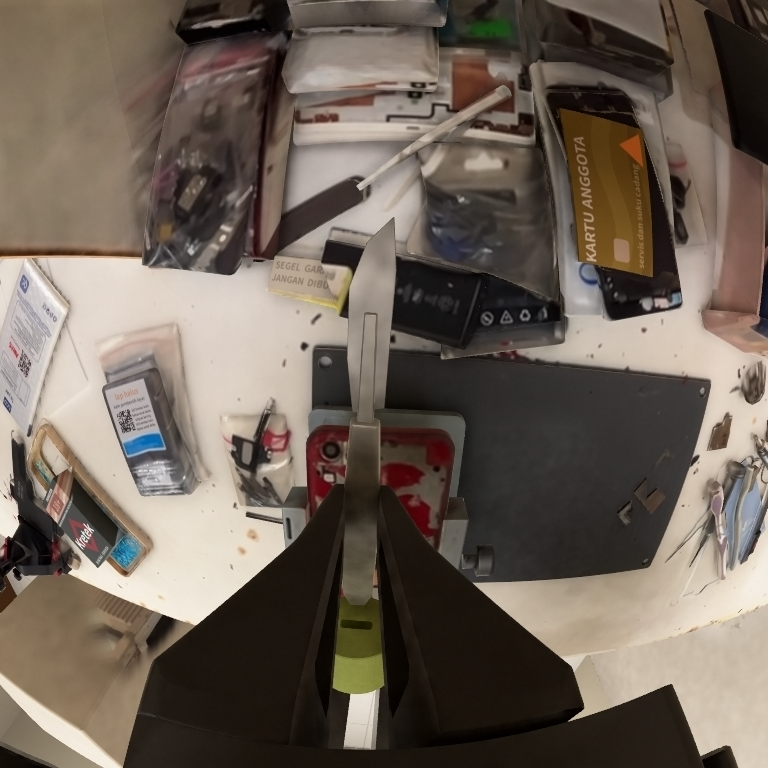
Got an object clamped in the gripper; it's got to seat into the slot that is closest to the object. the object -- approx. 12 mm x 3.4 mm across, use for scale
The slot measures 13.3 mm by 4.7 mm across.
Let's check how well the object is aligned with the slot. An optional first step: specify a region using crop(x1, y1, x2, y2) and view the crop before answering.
crop(260, 520, 420, 680)
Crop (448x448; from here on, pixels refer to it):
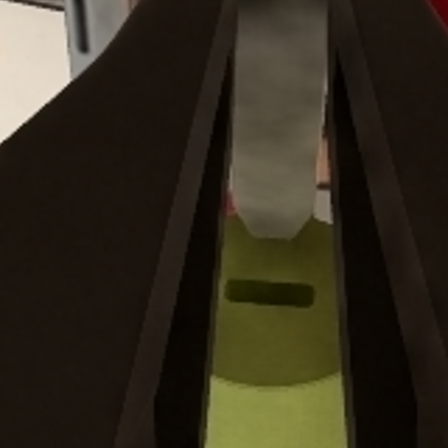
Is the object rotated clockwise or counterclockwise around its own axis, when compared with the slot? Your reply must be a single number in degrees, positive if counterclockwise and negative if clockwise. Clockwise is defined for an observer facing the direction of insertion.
-0.2
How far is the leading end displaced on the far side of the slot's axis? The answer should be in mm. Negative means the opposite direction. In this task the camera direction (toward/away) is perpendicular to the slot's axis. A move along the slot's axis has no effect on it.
9.5
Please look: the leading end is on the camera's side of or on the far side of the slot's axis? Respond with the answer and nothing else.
far side
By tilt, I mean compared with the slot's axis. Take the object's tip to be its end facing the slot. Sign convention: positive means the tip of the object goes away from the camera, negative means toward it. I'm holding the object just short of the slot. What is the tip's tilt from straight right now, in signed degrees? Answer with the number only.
18.3
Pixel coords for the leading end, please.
(272, 230)
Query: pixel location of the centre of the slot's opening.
(269, 293)
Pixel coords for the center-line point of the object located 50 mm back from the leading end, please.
(278, 57)
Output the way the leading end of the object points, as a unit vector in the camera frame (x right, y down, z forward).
[-0.07, 0.84, 0.54]
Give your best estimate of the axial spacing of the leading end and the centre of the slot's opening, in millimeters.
4.1 mm
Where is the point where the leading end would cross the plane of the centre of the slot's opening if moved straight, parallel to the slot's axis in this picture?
(272, 247)
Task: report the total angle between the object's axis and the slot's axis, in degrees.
18.3°
